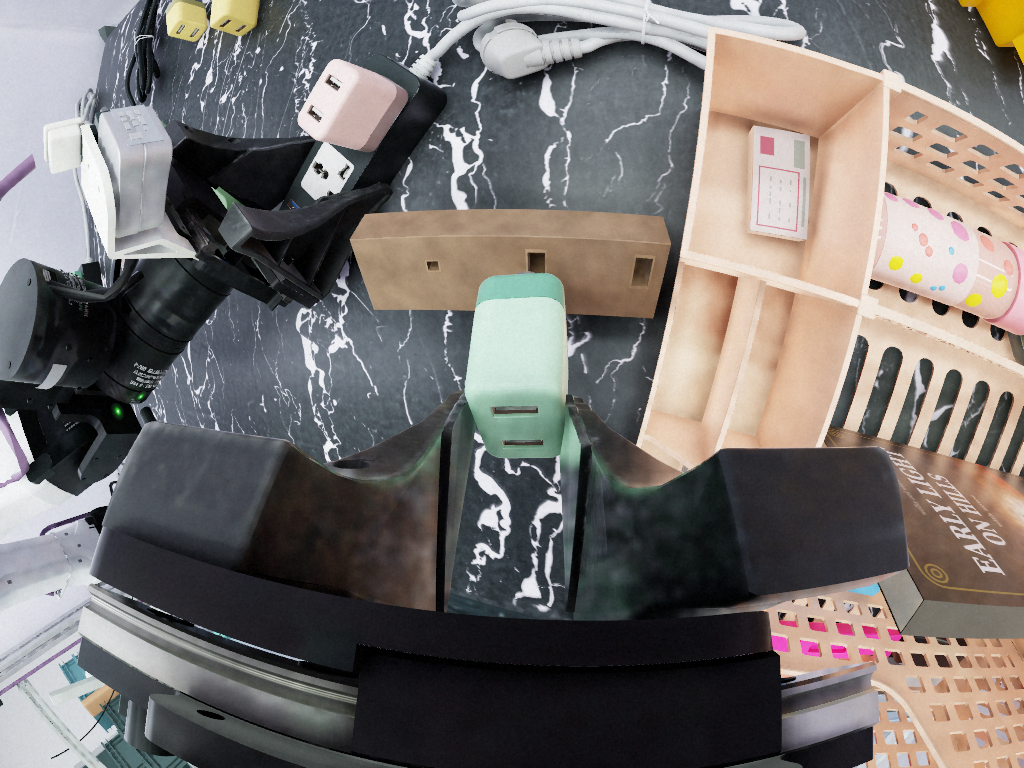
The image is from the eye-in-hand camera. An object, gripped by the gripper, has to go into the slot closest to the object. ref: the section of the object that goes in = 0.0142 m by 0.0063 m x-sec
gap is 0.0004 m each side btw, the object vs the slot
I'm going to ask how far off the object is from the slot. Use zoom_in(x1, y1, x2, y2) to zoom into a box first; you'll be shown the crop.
zoom_in(390, 170, 640, 420)
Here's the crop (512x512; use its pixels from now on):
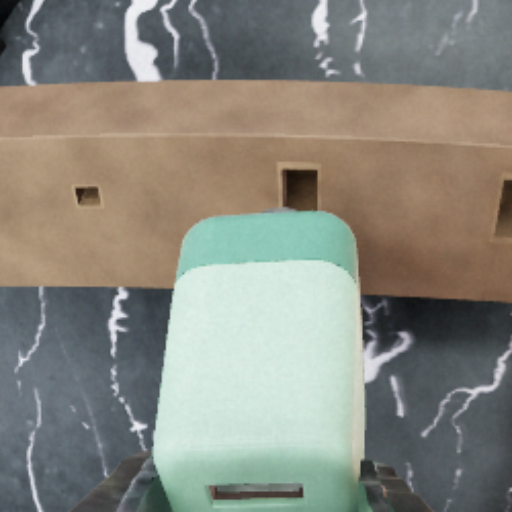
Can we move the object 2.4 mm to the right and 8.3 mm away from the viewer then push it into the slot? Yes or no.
No. Twist the object 5° clockwise, as seen from its tail end. Then make that move, and guide it straight in.
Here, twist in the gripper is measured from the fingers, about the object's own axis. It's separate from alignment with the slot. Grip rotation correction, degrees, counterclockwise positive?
-6°
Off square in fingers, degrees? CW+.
-6°
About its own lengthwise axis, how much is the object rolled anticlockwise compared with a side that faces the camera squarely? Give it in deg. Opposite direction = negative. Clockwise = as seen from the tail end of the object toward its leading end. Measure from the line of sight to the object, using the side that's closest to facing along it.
9
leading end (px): (283,237)
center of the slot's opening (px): (299,198)
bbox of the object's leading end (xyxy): [261, 205, 304, 266]
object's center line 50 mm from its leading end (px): (268,465)
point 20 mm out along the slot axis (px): (294,264)
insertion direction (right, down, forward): [0.09, -0.80, 0.59]
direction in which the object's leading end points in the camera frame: [0.07, -0.80, 0.59]
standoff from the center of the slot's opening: 22.2 mm
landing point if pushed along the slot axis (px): (291,165)
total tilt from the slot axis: 2°
